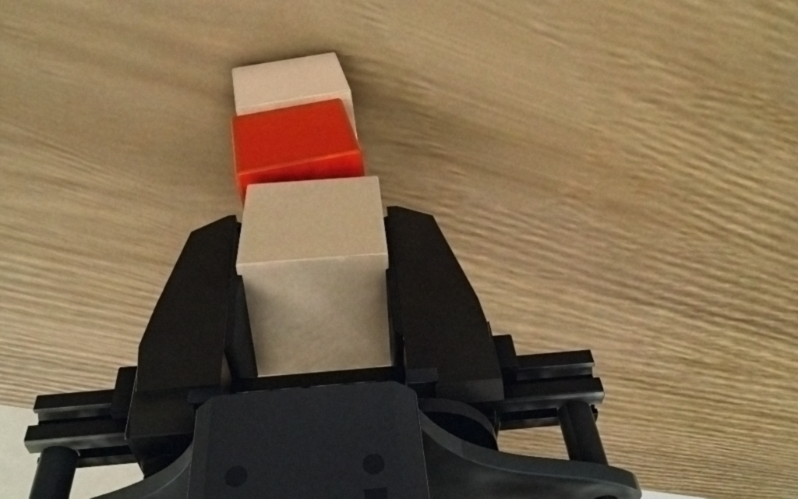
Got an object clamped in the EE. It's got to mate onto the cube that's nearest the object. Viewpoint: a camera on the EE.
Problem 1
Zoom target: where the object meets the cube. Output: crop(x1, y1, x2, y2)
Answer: crop(190, 40, 430, 280)
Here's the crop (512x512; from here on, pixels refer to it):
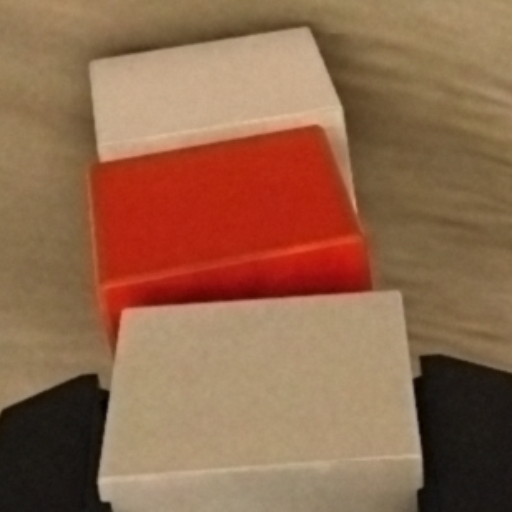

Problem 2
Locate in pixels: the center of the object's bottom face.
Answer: [274, 413]

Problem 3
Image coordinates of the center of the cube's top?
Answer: [252, 370]

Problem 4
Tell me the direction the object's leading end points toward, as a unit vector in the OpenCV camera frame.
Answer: [-0.09, -0.58, 0.81]

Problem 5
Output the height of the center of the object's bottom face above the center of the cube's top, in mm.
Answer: 6.2

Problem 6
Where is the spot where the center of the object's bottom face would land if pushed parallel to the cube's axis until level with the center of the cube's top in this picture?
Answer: [267, 382]

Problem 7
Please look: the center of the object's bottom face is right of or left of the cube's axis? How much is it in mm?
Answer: 1.4 mm right

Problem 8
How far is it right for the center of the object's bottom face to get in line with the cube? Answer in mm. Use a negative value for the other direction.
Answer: -1.4

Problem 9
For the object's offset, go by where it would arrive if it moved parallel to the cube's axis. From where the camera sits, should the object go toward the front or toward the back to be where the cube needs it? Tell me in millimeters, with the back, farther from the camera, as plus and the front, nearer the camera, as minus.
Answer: -2.0 mm

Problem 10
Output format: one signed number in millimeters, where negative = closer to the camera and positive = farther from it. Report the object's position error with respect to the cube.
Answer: 2.0

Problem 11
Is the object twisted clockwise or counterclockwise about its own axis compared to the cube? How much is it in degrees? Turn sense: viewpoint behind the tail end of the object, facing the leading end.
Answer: 4° clockwise

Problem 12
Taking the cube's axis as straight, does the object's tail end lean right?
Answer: no
